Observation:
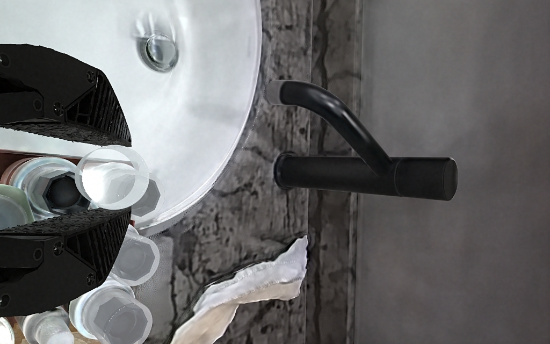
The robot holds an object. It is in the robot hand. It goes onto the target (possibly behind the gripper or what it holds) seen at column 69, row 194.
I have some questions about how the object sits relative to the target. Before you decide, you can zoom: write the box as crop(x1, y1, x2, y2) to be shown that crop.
crop(0, 100, 190, 290)
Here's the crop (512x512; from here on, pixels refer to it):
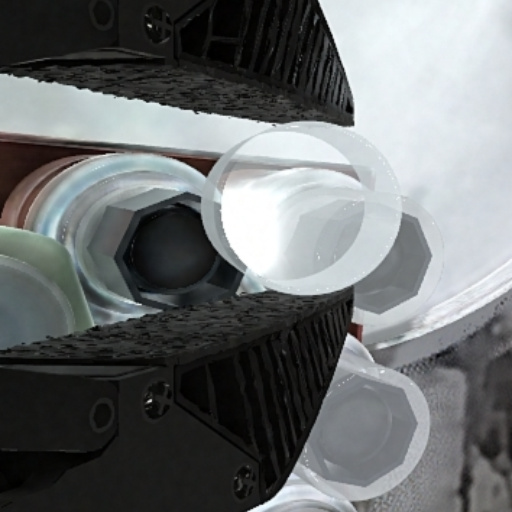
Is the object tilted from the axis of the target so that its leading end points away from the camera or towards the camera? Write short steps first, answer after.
Leading end at [286, 205]
30 mm back along its center line: [308, 207]
If it were straight, that would be at [343, 213]
The difference has a component of 34.4 px towards the camera
At about 5.49 px/mm, that's 34.4 / 5.49 = 6.3 mm
Its tail end leans asin(6.3 / 30) = 12° that way, so its leading end points away from the camera
Answer: away
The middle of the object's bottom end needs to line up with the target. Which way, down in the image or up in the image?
down
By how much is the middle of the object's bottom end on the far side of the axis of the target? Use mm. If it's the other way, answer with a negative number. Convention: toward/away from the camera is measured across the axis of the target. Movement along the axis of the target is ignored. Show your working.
Leading end at [286, 205], target at [186, 254]
Gap along the axis ≈ 11.3 mm
Pushed straight on, it lands at [267, 203]
Its miss has a component of 64.6 px away from the camera
Scale that way ≈ 5.09 px/mm
Offset = 64.6 / 5.09 = 12.7 mm
Answer: +12.7
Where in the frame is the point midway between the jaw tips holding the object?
[333, 205]
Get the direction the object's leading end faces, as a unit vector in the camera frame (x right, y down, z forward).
[-0.54, 0.00, 0.84]
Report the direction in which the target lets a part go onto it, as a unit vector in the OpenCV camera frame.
[-0.70, -0.04, 0.72]
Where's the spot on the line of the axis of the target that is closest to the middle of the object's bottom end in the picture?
[202, 259]
